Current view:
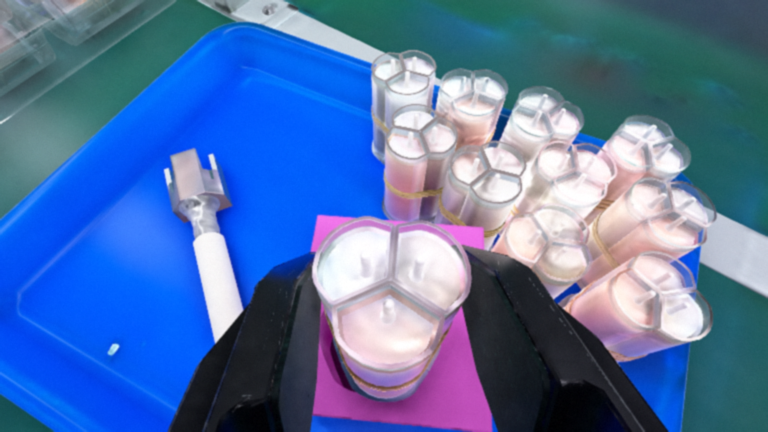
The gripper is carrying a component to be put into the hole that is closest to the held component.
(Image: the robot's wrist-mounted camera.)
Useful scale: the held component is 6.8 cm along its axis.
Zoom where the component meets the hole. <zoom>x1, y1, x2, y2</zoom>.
<zoom>230, 202, 460, 432</zoom>
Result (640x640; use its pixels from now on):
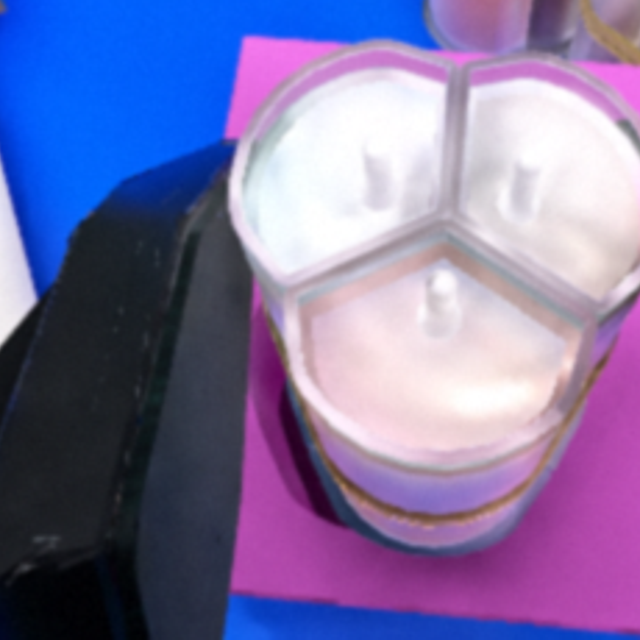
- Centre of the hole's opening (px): (388, 369)
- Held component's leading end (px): (435, 390)
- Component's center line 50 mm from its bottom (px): (443, 271)
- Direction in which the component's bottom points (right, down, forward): [-0.01, 0.50, 0.87]
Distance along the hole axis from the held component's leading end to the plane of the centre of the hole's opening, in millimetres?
Unclear when looking along the axis: probably 0 to 7 mm. A side view would settle it.
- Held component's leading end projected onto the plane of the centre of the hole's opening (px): (435, 392)
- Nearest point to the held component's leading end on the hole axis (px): (388, 367)
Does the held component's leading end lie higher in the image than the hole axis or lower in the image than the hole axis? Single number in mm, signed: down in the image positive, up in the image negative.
3.0
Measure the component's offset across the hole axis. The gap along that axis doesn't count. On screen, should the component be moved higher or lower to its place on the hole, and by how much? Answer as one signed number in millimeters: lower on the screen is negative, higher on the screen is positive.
+3.0 mm
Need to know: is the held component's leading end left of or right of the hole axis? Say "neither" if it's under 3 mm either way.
Right
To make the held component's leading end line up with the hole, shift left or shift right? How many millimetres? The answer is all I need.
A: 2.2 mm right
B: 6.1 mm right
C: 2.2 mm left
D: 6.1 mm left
D
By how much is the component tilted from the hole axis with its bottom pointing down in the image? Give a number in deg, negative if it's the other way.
1.3
